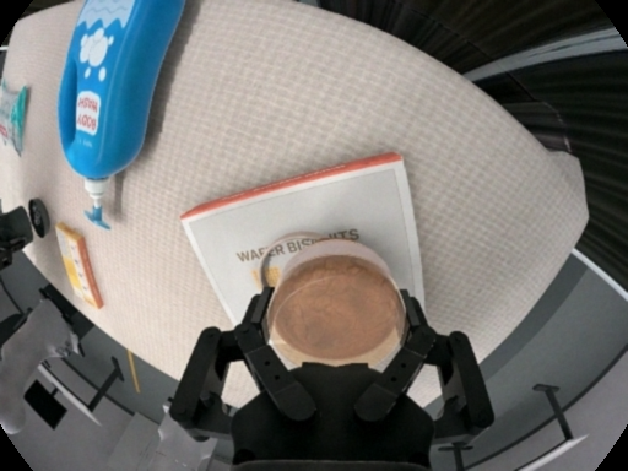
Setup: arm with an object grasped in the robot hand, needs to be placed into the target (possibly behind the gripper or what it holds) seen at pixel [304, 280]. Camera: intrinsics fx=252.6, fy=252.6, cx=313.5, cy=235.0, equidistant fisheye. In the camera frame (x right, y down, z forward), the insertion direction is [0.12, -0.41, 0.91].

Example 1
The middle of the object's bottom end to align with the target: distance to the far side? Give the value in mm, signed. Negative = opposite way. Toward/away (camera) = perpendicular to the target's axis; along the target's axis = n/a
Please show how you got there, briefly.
Leading end at [335, 282], target at [304, 280]
Gap along the axis ≈ 8.9 mm
Pushed straight in, it lands at [336, 276]
Its miss has a component of 10.1 px to the near side
Scale that way ≈ 1.0 px/mm
Offset = 10.1 / 1.0 = 10.1 mm
=> +10.1

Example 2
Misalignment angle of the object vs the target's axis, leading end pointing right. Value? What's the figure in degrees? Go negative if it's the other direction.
-2

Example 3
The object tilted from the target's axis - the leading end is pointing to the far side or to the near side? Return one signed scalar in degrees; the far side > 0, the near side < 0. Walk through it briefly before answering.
Leading end at [335, 282]
50 mm back along its center line: [336, 320]
If it were straight, that would be at [331, 327]
The difference has a component of 6.7 px to the near side
At about 1.15 px/mm, that's 6.7 / 1.15 = 5.8 mm
Its tail end leans asin(5.8 / 50) = 7° that way, so its leading end points to the far side
=> +7
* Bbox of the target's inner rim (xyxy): [260, 239, 350, 314]
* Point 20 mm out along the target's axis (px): [301, 295]
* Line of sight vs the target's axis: 36 deg
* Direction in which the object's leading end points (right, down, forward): [0.07, -0.31, 0.95]
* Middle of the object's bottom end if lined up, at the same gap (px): [303, 287]
